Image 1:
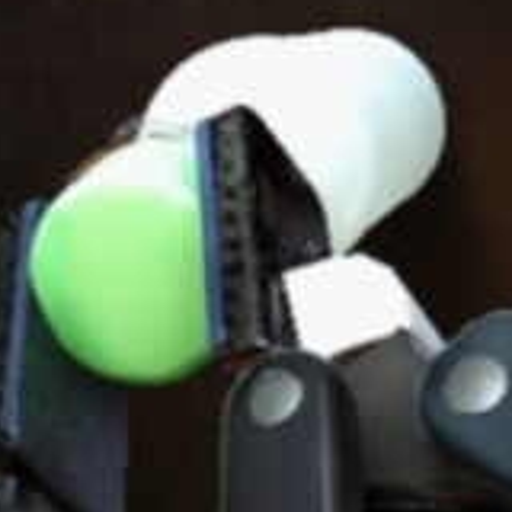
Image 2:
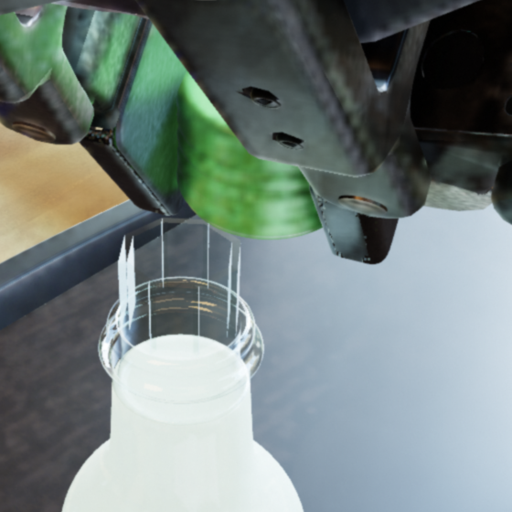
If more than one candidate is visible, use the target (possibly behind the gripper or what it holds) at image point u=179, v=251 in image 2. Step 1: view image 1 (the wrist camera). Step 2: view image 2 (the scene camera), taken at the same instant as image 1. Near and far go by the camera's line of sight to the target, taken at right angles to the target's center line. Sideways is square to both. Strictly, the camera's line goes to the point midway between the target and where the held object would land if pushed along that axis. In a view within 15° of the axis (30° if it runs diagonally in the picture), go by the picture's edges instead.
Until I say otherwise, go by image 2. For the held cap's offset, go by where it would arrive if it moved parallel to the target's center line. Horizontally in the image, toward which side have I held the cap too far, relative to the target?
The right.
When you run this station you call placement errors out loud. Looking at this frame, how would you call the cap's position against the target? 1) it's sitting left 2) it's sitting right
2
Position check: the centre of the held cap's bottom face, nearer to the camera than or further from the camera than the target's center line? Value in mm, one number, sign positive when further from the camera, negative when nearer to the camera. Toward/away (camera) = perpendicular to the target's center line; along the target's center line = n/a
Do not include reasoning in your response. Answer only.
-9.3
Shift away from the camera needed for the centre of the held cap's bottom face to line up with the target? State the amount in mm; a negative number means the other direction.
9.3
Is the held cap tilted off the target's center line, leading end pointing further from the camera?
yes
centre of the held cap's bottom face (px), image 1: (168, 235)
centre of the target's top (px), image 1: (117, 218)
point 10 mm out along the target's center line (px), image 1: (89, 230)
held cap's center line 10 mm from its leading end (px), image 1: (147, 260)
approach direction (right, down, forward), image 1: [0.40, 0.02, 0.92]
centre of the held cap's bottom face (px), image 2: (266, 180)
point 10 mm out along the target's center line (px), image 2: (178, 200)
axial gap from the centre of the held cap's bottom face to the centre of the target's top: 19.5 mm
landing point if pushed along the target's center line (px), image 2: (261, 288)
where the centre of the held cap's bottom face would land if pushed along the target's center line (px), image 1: (218, 210)
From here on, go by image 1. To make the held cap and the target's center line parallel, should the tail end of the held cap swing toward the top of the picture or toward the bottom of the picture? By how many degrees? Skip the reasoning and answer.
9° up
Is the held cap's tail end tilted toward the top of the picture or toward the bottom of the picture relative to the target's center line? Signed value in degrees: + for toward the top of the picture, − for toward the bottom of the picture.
-9
